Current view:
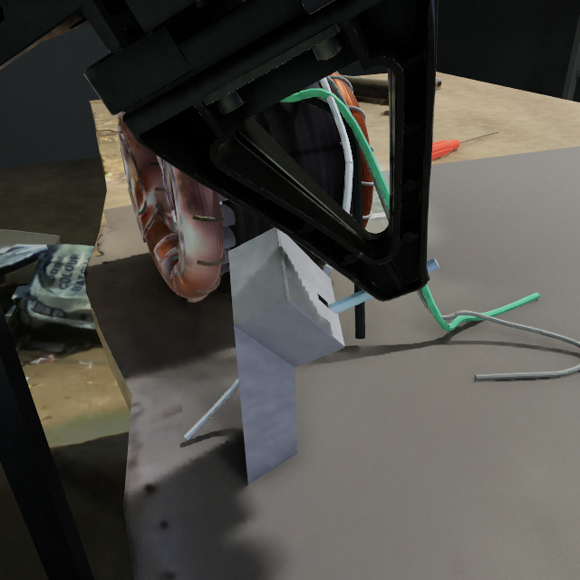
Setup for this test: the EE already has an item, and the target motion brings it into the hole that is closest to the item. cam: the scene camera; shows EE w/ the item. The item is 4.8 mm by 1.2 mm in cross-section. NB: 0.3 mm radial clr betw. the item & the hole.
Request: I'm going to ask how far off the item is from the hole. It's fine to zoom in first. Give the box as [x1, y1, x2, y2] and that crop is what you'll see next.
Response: [290, 280, 390, 380]
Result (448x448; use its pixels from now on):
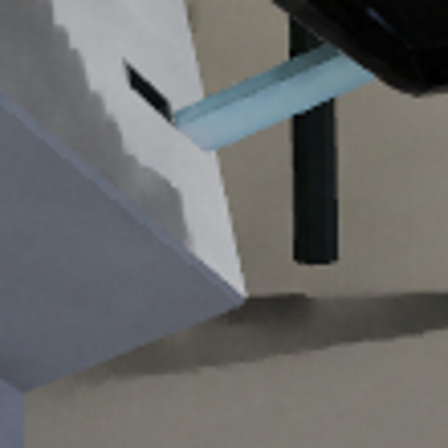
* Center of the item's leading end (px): (187, 134)
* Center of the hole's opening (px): (149, 93)
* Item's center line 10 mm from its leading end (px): (330, 71)
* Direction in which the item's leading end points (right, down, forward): [-0.84, 0.40, 0.36]
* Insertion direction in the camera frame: [-0.85, 0.39, 0.36]

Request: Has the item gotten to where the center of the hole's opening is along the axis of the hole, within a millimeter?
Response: No
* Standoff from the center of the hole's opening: 2.7 mm
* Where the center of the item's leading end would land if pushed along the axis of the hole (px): (150, 150)
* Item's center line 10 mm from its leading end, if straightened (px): (331, 71)

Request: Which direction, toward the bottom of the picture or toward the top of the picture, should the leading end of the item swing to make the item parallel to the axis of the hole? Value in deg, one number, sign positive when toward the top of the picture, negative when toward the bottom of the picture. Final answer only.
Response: 0

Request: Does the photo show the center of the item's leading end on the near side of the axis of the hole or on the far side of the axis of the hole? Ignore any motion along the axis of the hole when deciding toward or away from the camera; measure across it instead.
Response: Near side

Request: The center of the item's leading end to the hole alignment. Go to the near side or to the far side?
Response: Far side
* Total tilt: 0 deg
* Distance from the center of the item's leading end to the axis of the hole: 5.5 mm
